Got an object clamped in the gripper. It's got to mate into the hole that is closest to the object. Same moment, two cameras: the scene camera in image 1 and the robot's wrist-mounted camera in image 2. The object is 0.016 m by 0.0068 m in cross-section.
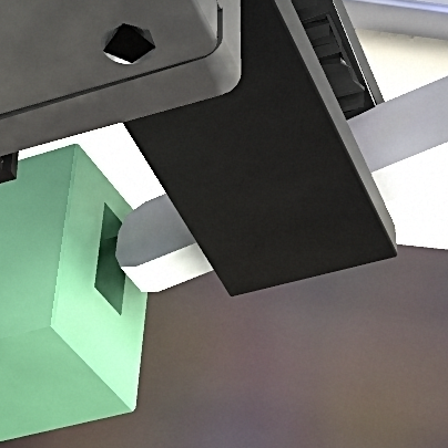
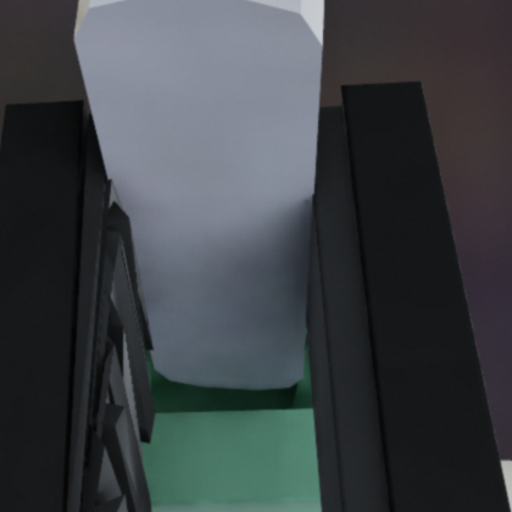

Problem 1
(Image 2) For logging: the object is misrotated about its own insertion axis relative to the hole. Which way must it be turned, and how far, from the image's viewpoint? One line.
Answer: counterclockwise 7 degrees

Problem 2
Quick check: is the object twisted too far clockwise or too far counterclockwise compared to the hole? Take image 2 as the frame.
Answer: clockwise

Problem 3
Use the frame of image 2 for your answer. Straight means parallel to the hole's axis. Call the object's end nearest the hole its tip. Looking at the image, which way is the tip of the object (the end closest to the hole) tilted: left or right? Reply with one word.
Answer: right

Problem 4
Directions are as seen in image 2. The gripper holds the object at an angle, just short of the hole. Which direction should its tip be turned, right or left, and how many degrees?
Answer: Left, 4 degrees

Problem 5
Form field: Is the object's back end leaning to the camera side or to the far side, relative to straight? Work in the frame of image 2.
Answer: The back end leans 5° to the camera side.

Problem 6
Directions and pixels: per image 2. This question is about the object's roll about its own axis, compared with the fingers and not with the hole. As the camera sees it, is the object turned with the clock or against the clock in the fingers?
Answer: with
